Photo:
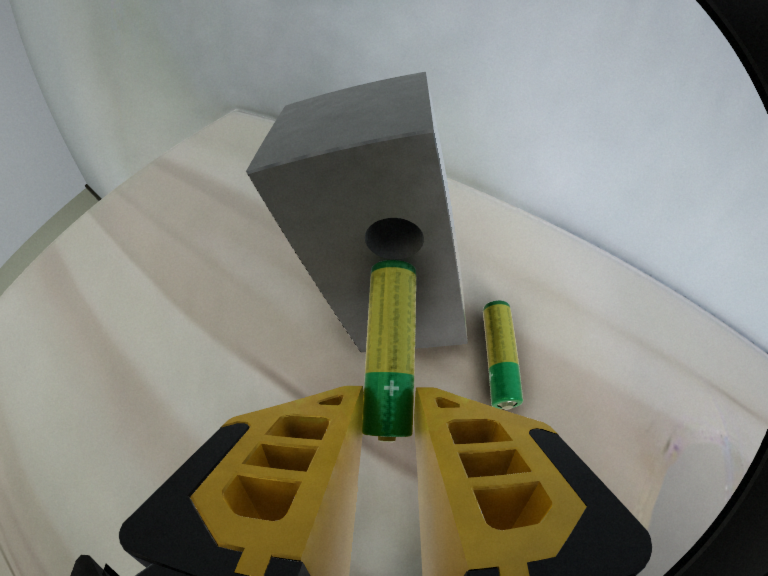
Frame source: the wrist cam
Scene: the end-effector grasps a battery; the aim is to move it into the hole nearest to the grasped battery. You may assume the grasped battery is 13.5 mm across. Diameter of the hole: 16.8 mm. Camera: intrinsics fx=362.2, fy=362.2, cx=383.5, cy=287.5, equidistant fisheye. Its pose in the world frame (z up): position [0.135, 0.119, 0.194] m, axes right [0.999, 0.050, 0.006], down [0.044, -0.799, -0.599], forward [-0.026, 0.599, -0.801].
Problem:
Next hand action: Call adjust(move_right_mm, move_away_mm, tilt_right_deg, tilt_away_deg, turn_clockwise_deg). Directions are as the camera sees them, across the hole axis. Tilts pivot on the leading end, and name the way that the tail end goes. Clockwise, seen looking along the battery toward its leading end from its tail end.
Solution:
adjust(-0.2, -9.4, 0, -16, 0)

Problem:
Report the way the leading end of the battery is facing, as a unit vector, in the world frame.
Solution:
[-0.01, 0.96, 0.27]

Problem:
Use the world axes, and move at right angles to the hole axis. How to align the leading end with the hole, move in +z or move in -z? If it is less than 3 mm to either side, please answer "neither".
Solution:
+z

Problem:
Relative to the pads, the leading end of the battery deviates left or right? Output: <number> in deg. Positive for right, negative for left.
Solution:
2

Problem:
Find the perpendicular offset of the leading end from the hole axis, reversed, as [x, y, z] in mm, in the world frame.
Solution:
[-0.2, 0.0, 9.4]

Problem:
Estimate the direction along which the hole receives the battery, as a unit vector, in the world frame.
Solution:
[0.00, 1.00, 0.00]

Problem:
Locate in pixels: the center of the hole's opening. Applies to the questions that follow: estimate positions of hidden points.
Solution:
(394, 239)

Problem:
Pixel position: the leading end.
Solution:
(393, 267)

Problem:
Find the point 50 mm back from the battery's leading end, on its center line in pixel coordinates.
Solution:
(386, 439)

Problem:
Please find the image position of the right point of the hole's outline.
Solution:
(423, 241)

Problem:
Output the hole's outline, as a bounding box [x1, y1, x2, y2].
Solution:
[364, 217, 423, 259]

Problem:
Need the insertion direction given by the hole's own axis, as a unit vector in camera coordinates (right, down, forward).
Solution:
[0.05, -0.80, 0.60]

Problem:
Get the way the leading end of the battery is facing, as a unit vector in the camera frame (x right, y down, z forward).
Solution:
[0.04, -0.93, 0.36]

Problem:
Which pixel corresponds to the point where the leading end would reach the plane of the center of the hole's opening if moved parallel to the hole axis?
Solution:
(394, 261)
